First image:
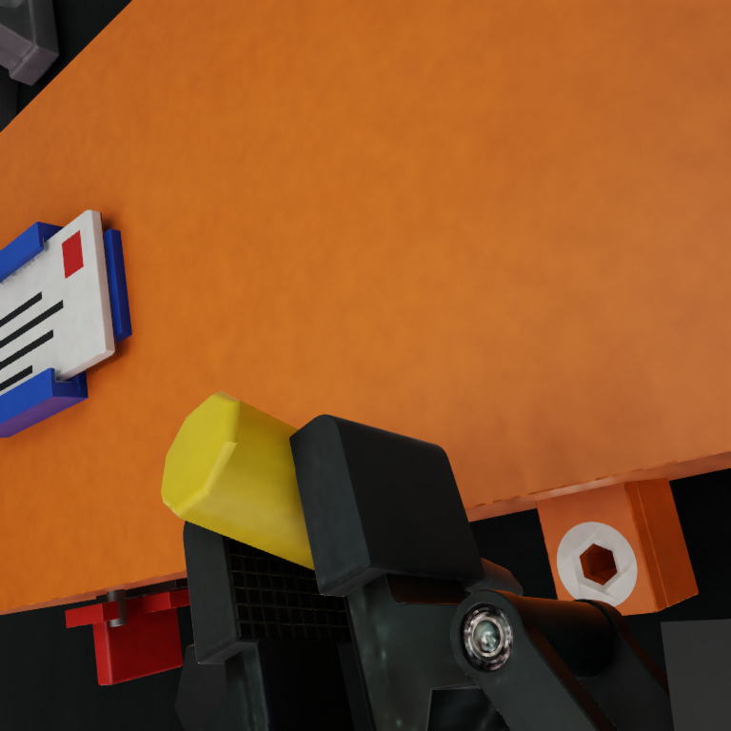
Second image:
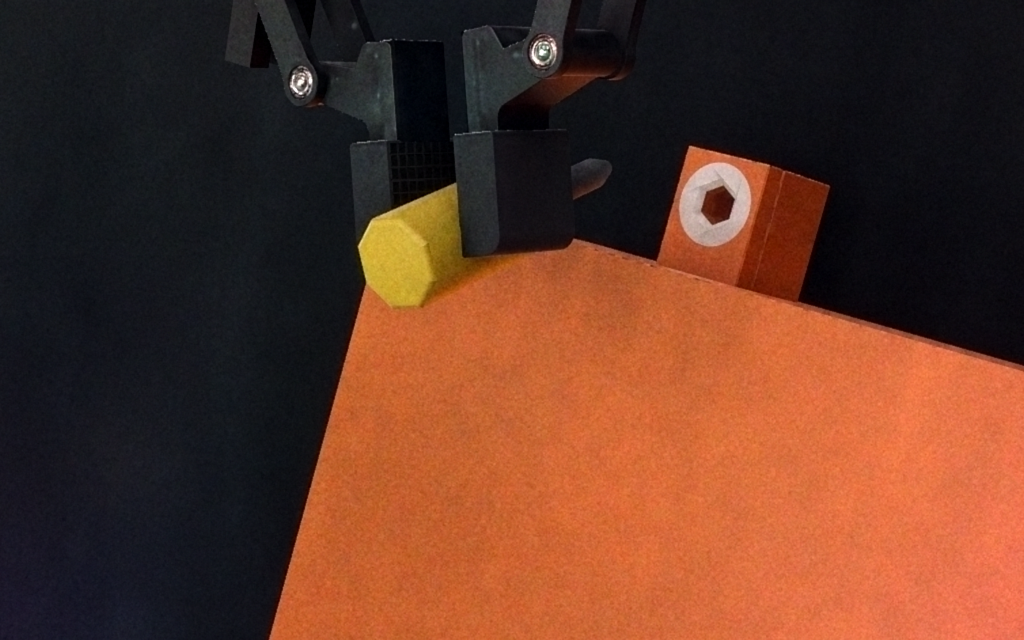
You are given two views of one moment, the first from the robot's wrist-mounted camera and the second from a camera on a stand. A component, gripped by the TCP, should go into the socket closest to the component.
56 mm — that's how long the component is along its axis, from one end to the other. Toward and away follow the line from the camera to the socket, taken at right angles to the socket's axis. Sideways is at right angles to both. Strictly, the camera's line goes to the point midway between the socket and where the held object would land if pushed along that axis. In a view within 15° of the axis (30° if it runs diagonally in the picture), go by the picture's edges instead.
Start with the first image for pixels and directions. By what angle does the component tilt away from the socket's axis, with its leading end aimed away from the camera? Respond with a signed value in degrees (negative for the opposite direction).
-3

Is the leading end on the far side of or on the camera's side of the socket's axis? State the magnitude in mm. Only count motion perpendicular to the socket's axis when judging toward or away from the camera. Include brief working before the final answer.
The first image: leading end at (517, 593), socket at (595, 565)
The second image: leading end at (607, 166), socket at (714, 204)
Let g be the gap along the axis, d the offset away from the first image's camera, and s the offset downward in the first image
s ≈ 0.9 mm
In the first image it looks 11.9 mm out along the axis: 0.44 g + 0.9 d - 0.01 s = 11.9
In the second image it looks 18.9 mm out along the axis: 0.57 g - 0.81 d + 0.13 s = 18.9
Solving: g = 30.5 mm, d = -1.7 mm
So: camera's side, 1.7 mm

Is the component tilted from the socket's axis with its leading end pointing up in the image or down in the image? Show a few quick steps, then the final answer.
Leading end at (517, 593)
50 mm back along its center line: (238, 468)
If it were straight, that would be at (262, 667)
The difference has a component of 203.9 px up in the image
At about 9.55 px/mm, that's 203.9 / 9.55 = 21.4 mm
Its rear end leans asin(21.4 / 50) = 25° that way, so its leading end points down in the image
So: down
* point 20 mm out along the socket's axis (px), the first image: (541, 580)
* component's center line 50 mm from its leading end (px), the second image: (418, 253)
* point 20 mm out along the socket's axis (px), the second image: (650, 184)
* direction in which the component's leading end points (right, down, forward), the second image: [0.59, -0.31, 0.74]
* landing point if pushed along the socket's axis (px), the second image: (708, 198)
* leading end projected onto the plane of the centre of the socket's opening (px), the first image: (605, 567)

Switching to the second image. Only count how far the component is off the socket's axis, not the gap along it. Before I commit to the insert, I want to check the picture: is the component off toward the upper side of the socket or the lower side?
It's off toward the upper side in the picture.
